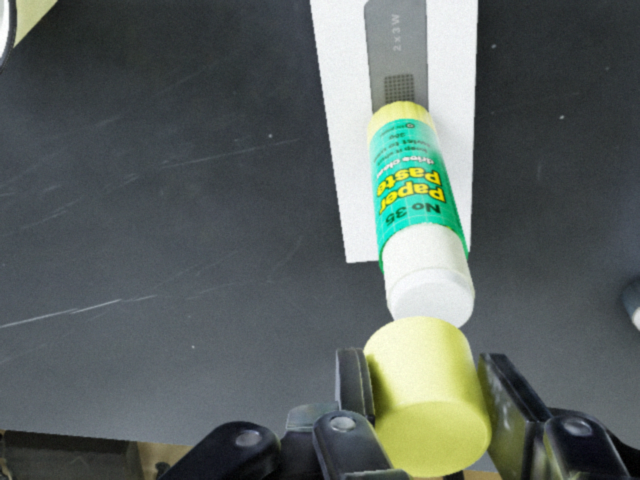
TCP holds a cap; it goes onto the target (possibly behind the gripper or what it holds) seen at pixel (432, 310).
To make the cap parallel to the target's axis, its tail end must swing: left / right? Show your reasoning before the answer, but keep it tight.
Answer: Leading end at (416,357)
20 mm back along its center line: (425,412)
If it were straight, that would be at (424,417)
The difference has a component of 2.2 px right
At about 3.92 px/mm, that's 2.2 / 3.92 = 0.6 mm
Its tail end leans asin(0.6 / 20) = 2° that way, so its leading end points left
Answer: Left
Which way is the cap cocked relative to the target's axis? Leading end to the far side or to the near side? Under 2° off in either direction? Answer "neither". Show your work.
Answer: Leading end at (416,357)
20 mm back along its center line: (425,412)
If it were straight, that would be at (424,417)
The difference has a component of 5.1 px to the near side
At about 2.3 px/mm, that's 5.1 / 2.3 = 2.2 mm
Its tail end leans asin(2.2 / 20) = 6° that way, so its leading end points to the far side
Answer: Far side
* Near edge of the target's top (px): (428,281)
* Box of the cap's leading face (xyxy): [362, 315, 469, 394]
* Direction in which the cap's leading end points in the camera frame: [0.01, -0.54, 0.84]
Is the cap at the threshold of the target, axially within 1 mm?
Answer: No
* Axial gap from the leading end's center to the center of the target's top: 17.2 mm
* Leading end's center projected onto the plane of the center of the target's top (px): (409,313)
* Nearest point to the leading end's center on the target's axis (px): (440,354)
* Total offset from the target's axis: 7.0 mm
